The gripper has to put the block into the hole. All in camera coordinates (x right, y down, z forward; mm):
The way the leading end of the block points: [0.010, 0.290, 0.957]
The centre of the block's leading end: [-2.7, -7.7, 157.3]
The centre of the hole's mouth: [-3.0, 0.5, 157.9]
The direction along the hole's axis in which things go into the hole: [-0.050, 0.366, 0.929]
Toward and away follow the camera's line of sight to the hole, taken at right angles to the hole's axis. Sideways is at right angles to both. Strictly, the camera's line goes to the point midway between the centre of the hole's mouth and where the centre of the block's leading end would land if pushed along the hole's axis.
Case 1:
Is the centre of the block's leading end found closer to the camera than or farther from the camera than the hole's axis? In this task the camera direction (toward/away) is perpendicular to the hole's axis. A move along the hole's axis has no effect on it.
farther
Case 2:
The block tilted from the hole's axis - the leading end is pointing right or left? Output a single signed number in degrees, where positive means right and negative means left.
3
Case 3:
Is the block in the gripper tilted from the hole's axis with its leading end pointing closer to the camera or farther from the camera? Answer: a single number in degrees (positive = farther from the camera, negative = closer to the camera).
5
